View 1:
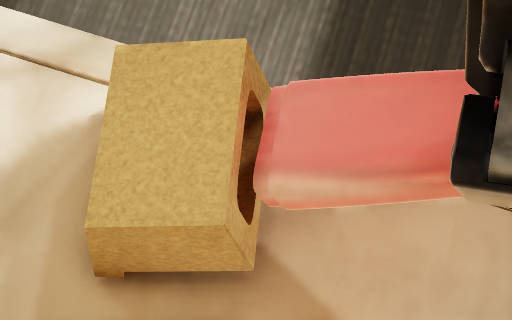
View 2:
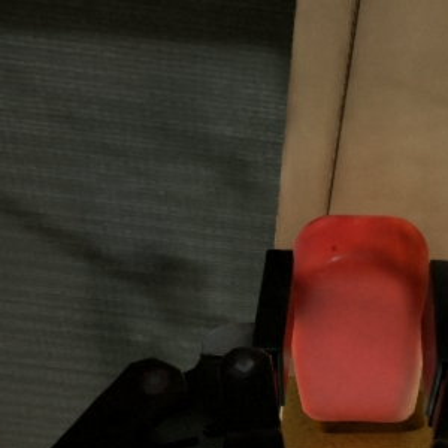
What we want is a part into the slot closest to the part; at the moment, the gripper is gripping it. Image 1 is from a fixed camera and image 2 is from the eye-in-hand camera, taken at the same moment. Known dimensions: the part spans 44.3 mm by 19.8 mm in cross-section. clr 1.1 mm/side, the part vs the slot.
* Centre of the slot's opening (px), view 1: (250, 156)
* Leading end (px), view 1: (272, 146)
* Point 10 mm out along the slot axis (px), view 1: (278, 156)
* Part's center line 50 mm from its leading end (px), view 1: (405, 137)
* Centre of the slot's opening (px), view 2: (369, 409)
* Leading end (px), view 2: (358, 400)
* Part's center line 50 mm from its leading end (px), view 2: (358, 348)
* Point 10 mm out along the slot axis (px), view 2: (367, 396)
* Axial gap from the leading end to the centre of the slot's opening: 0.008 m
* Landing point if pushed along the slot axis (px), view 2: (359, 410)
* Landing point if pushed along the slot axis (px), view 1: (251, 146)

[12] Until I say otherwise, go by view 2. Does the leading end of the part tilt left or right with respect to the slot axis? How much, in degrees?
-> Left, 3°

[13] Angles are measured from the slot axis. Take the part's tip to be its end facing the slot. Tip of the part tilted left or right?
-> Left

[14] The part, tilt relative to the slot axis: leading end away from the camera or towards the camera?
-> Away

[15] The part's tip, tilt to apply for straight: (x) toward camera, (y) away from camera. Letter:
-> x
